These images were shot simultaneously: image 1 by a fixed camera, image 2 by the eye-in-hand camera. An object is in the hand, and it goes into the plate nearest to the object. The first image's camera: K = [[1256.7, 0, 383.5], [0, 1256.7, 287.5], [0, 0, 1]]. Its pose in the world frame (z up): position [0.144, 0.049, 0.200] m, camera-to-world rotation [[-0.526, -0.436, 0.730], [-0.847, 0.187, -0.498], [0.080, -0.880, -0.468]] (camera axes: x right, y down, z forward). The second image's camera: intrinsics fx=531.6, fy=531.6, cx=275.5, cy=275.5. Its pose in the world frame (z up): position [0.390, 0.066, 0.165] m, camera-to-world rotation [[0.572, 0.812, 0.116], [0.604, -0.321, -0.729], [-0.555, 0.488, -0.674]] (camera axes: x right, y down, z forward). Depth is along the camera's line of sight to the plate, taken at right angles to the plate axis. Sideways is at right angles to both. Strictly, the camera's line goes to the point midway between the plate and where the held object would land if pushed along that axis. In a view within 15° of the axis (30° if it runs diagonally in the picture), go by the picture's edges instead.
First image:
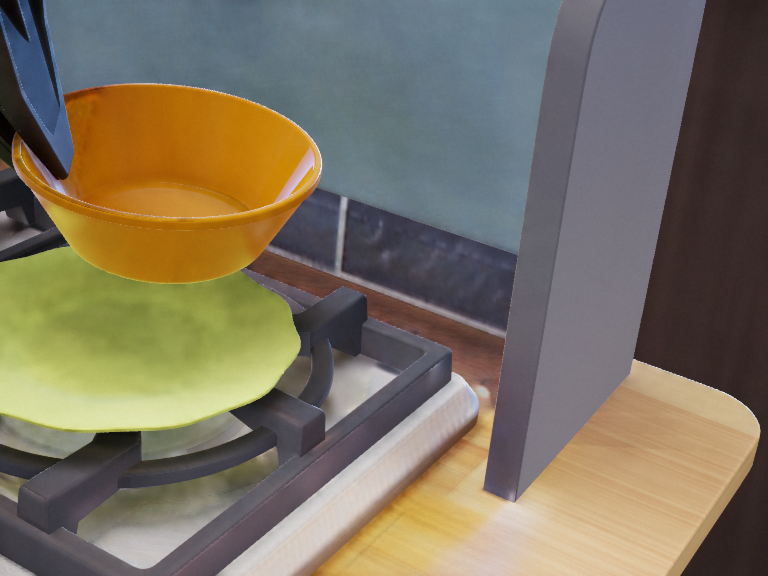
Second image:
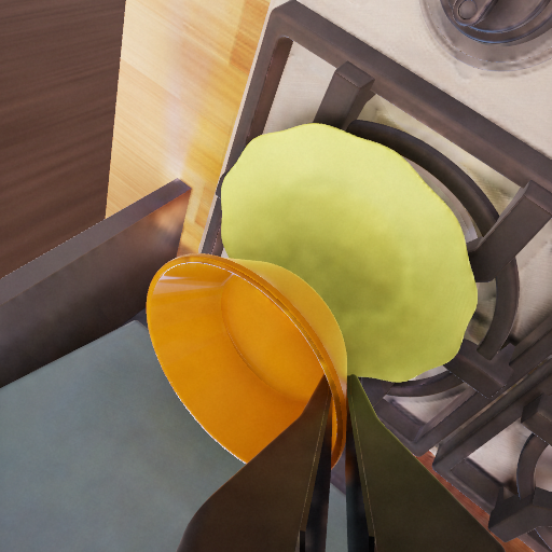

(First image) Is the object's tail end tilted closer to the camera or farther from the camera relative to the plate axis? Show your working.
If it were straight, the object would be seen about 64° from end-on
It's seen about 61° from end-on
Its tail end leans 64 - 61 = 3° closer to the camera, so its leading end points farther from the camera
Answer: closer

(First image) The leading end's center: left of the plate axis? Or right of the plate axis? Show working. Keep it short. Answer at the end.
Leading end at (166, 235), plate at (128, 325)
Gap along the axis ≈ 20.7 mm
Pushed straight in, it lands at (166, 302)
Its miss has a component of 38.2 px right
Scale that way ≈ 3.74 px/mm
Offset = 38.2 / 3.74 = 10.2 mm
Answer: right

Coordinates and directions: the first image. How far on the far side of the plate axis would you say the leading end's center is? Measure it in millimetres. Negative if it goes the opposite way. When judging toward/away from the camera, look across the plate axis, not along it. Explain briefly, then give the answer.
The first image: leading end at (166, 235), plate at (128, 325)
The second image: leading end at (282, 331), plate at (327, 270)
Let g be the gap along the axis, d the offset away from the first image's camera, and s the offset to the right in the first image
s ≈ 10.2 mm
In the first image it looks 24.1 mm out along the axis: 0.87 g + 0.5 d - 0.01 s = 24.1
In the second image it looks 4.2 mm across the axis (down is positive): 0.81 d - 0.59 s = 4.2
Solving: g = 20.6 mm, d = 12.6 mm
Answer: 12.6

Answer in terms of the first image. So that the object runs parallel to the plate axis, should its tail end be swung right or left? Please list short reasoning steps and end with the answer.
Leading end at (166, 235)
20 mm back along its center line: (169, 168)
If it were straight, that would be at (166, 166)
The difference has a component of 2.8 px right
At about 3.88 px/mm, that's 2.8 / 3.88 = 0.7 mm
Its tail end leans asin(0.7 / 20) = 2° that way, so its leading end points left
Answer: left
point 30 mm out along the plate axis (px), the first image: (126, 224)
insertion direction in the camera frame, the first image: [-0.08, 0.88, 0.47]
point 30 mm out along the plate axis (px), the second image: (280, 316)
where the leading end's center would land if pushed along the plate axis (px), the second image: (313, 300)

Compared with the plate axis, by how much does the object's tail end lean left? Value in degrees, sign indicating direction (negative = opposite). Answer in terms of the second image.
4
